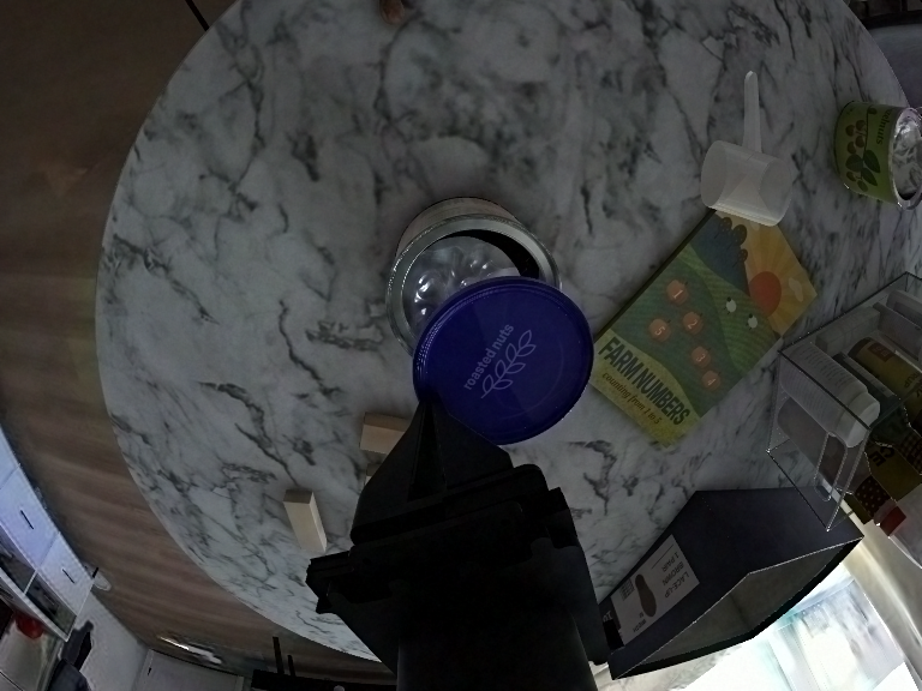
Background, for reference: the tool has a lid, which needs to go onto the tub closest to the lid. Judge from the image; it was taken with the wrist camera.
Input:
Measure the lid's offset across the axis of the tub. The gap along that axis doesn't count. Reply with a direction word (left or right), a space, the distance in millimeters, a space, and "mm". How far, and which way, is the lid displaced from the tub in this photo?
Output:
right 4.3 mm

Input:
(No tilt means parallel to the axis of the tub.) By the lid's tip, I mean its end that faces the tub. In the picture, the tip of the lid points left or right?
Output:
left

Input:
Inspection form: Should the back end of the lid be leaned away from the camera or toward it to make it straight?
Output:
The back end should be leaned 2.4° away from the camera.

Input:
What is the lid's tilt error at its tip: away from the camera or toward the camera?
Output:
The tip is off by 2.4° away from the camera.

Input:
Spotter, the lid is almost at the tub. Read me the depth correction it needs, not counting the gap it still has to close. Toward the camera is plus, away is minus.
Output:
+29.0 mm

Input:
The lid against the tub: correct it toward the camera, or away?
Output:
toward the camera
